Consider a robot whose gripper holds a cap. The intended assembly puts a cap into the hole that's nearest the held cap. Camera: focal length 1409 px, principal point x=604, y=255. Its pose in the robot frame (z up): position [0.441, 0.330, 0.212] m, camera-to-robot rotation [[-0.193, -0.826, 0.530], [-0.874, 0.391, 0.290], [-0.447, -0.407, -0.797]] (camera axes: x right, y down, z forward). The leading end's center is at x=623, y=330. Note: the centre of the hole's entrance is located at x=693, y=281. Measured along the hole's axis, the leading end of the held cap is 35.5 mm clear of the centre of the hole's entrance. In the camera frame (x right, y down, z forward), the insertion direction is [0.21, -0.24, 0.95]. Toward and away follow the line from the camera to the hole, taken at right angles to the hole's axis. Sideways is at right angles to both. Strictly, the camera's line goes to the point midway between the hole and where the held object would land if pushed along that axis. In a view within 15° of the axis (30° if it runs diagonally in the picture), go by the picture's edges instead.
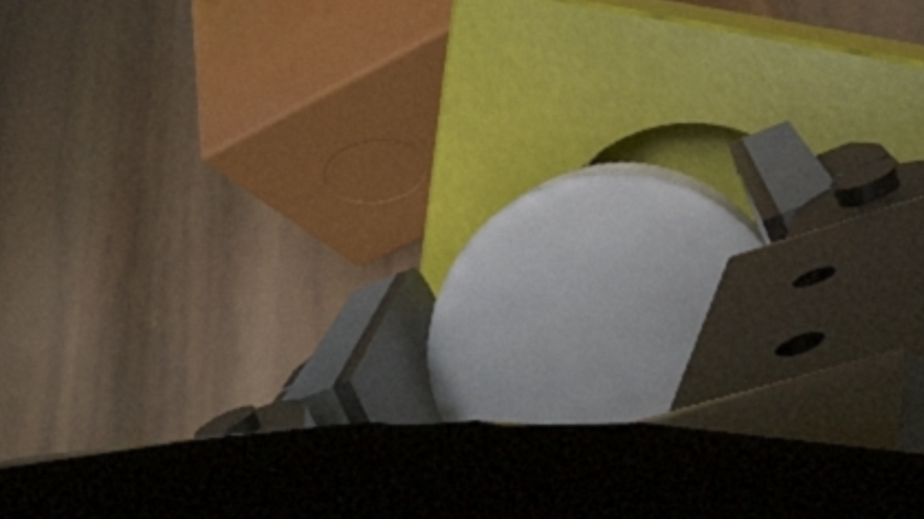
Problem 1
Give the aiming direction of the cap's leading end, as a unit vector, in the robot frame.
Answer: [0.61, 0.18, -0.77]
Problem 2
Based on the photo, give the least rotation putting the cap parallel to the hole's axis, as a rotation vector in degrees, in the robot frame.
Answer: [-8, -3, -7]
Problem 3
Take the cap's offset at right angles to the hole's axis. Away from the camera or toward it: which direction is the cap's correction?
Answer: Away from the camera.
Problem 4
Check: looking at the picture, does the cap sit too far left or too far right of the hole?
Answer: Too far left
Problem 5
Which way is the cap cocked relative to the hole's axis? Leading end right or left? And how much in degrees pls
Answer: left, 3°
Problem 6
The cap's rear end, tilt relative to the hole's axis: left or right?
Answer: right
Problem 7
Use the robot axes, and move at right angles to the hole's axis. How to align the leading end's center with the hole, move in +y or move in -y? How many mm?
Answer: -y, 0.4 mm
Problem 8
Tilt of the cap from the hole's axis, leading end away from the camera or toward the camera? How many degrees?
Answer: away, 11°
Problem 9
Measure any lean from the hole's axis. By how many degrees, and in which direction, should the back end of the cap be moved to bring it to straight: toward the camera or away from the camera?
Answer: 11°, away from the camera
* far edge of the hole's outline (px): x=616, y=407
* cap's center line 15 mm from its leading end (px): x=615, y=355
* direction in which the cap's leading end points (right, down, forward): [0.07, -0.11, 0.99]
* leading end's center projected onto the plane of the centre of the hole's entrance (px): x=675, y=252
